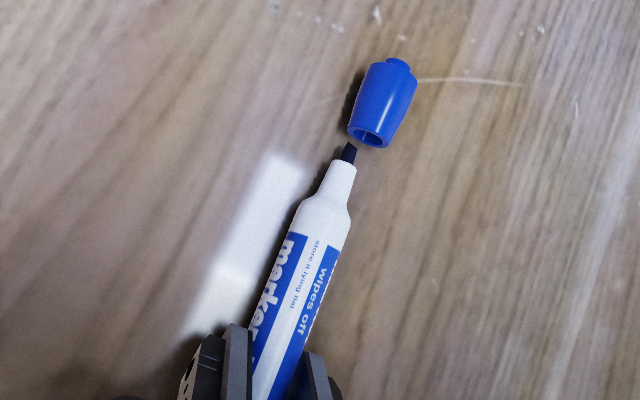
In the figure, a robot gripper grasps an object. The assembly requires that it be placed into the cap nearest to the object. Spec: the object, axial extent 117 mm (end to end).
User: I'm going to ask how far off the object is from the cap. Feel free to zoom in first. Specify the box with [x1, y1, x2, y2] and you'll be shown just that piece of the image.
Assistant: [260, 90, 390, 220]
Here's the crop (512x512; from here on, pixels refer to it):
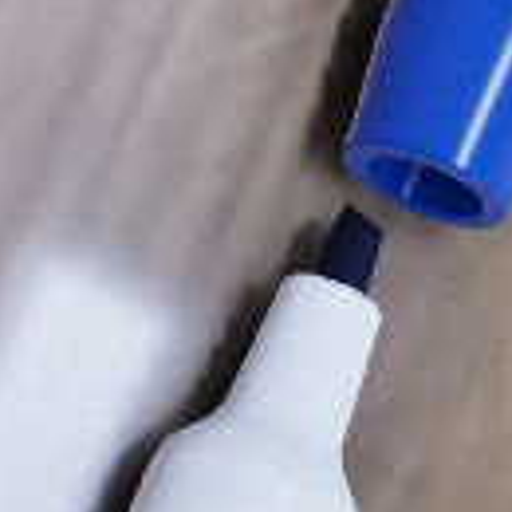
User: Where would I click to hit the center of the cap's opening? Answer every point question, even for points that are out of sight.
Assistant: (424, 188)
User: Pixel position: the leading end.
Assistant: (361, 203)
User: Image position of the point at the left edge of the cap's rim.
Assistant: (365, 164)
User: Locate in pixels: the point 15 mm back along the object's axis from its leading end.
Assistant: (298, 361)
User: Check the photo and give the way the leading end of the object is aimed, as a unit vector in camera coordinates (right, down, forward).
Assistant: [0.37, -0.91, 0.20]
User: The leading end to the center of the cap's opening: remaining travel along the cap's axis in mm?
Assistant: 2.9 mm
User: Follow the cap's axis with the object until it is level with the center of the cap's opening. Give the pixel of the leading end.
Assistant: (373, 173)
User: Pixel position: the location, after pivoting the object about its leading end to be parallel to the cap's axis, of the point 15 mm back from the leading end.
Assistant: (294, 361)
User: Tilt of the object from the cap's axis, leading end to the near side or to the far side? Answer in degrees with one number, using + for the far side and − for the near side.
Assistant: +1
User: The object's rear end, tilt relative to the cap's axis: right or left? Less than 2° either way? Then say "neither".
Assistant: neither
